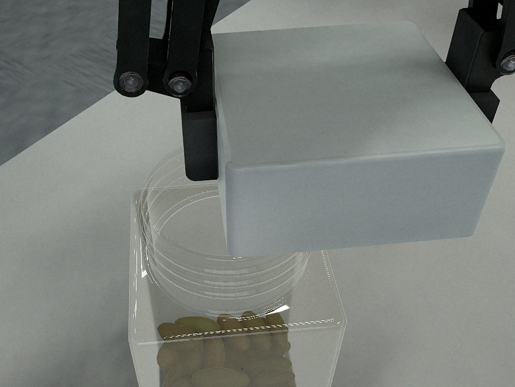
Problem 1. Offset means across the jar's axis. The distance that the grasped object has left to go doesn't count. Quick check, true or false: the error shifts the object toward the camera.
False
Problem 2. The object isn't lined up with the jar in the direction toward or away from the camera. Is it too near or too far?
Too far
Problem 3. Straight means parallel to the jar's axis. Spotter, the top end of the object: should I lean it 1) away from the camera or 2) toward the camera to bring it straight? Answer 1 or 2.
2
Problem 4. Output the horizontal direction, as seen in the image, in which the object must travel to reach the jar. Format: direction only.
left
